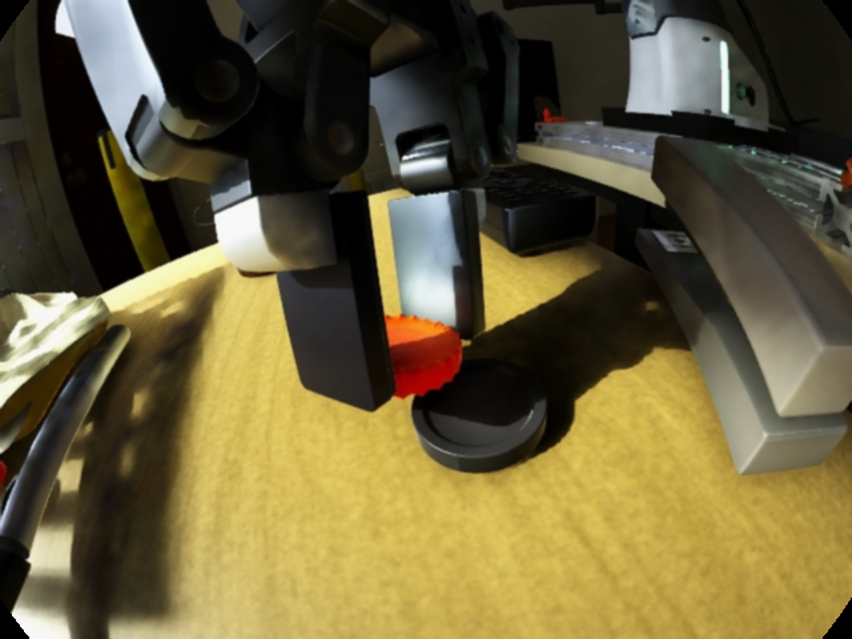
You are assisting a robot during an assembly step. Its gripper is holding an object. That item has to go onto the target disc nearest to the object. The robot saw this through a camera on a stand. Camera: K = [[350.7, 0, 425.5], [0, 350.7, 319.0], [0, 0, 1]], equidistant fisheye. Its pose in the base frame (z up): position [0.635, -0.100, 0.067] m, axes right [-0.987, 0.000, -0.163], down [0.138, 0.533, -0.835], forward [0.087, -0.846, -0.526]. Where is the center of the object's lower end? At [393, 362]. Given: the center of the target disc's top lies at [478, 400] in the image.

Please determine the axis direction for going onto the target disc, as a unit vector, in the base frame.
[0.00, 0.00, -1.00]

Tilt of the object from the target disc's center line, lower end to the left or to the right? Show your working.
Lower end at [393, 362]
10 mm back along its center line: [391, 324]
If it were straight, that would be at [383, 328]
The difference has a component of 7.7 px to the right
At about 4.43 px/mm, that's 7.7 / 4.43 = 1.7 mm
Its top leans asin(1.7 / 10) = 10° that way, so its lower end points to the left
Final answer: left

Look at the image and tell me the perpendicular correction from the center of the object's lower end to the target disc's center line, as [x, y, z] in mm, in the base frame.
[-18.8, 7.6, 0.0]

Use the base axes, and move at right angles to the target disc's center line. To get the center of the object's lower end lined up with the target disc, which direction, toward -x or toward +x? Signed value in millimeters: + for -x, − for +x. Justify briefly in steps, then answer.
Move to the right ≈ 17.8 mm, along [-0.99, -0.11, 0.00]
Move further from the camera ≈ -9.6 mm, along [0.11, -0.99, 0.00]
x: 17.8 × -0.99 + -9.6 × 0.11 = -18.7 mm
Final answer: +18.7

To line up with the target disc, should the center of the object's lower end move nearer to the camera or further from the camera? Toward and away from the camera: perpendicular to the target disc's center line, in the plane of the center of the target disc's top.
nearer

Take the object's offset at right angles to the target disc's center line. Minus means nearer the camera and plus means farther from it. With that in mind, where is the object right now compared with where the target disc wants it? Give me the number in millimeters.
+9.6 mm

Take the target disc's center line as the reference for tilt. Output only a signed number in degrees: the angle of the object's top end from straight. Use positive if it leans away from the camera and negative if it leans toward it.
9

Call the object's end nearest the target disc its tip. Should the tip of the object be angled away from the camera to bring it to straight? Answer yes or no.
yes
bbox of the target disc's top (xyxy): [411, 357, 547, 456]
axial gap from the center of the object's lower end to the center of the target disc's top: 8.5 mm
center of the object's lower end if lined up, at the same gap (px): [475, 373]
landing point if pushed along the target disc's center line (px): [400, 388]
